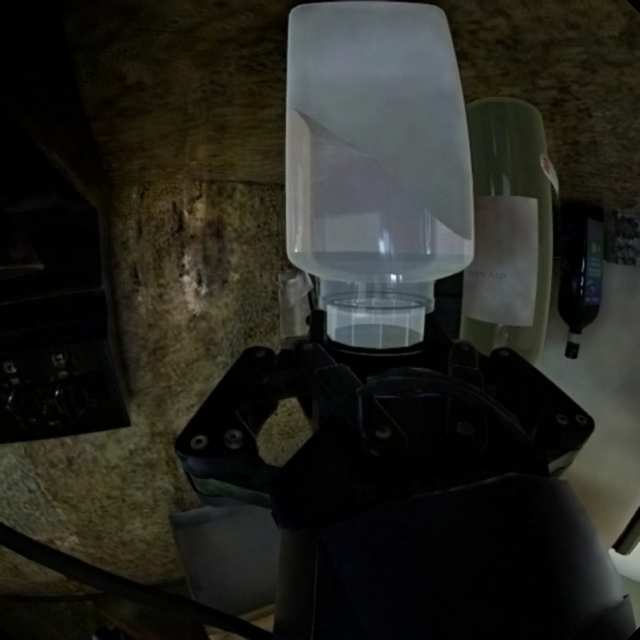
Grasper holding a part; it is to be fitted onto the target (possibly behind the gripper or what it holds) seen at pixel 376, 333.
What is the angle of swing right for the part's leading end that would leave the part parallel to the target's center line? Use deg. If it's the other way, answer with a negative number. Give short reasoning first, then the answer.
Leading end at (377, 342)
10 mm back along its center line: (376, 361)
If it were straight, that would be at (376, 360)
The difference has a component of 0.0 px left
At about 1.94 px/mm, that's 0.0 / 1.94 = 0.0 mm
Its back end leans asin(0.0 / 10) = 0° that way
So: 0
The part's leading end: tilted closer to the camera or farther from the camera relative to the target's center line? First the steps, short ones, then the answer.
Leading end at (377, 342)
10 mm back along its center line: (376, 361)
If it were straight, that would be at (376, 360)
The difference has a component of 0.5 px closer to the camera
At about 0.66 px/mm, that's 0.5 / 0.66 = 0.8 mm
Its back end leans asin(0.8 / 10) = 5° that way, so its leading end points farther from the camera
So: Farther
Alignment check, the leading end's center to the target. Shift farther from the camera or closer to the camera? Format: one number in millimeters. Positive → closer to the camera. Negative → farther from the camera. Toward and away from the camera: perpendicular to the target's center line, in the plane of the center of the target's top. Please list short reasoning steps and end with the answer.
Leading end at (377, 342), target at (376, 333)
Gap along the axis ≈ 4.4 mm
Pushed straight on, it lands at (377, 333)
Its miss has a component of 0.2 px farther from the camera
Scale that way ≈ 0.51 px/mm
Offset = 0.2 / 0.51 = 0.4 mm
So: 0.4
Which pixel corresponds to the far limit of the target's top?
(376, 323)
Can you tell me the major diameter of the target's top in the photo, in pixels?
96 px
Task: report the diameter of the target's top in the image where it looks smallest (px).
25 px
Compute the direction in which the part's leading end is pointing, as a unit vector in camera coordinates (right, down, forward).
[0.00, -0.99, -0.14]
